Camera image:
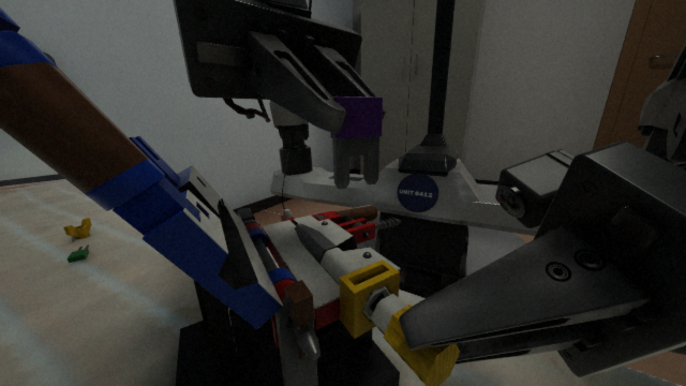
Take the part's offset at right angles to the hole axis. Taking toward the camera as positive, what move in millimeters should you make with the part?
3.1 mm
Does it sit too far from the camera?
Yes.
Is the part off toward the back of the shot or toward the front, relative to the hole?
Toward the back
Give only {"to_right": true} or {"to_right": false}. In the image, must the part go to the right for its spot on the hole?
{"to_right": true}
